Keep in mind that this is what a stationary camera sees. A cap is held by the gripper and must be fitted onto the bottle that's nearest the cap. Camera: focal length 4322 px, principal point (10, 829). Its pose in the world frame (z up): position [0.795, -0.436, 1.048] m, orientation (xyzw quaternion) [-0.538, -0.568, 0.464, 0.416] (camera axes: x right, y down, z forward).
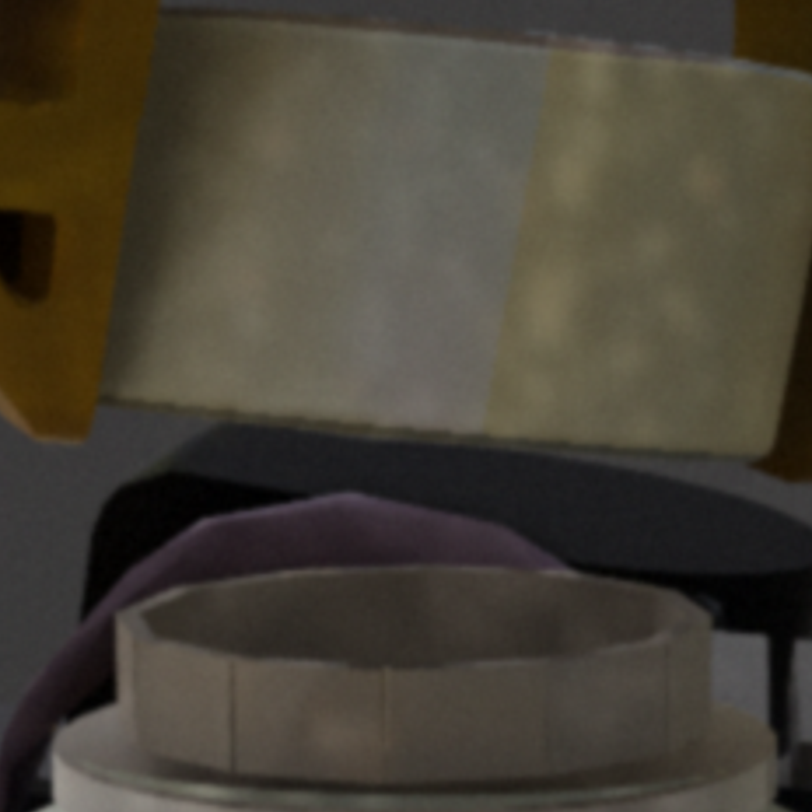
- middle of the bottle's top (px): (406, 614)
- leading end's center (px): (405, 434)
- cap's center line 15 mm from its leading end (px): (434, 186)
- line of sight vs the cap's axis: 89°
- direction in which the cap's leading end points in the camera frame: [-0.11, 0.99, 0.12]
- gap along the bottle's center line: 11.0 mm
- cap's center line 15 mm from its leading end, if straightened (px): (404, 185)
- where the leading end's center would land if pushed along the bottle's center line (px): (406, 613)

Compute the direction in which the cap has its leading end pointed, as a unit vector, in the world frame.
[0.11, -0.12, -0.99]

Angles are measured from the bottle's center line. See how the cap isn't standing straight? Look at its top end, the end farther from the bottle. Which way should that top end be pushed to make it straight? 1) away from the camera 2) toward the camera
2

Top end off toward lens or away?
away

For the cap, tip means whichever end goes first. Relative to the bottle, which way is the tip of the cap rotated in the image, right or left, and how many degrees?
Left, 7 degrees

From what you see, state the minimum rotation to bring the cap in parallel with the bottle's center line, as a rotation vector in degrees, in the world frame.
[7, 7, 0]

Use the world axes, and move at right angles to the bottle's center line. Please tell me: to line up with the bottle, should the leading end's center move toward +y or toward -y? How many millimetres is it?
0.0 mm

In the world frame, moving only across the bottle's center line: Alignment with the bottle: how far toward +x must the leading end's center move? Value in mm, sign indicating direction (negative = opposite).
0.3
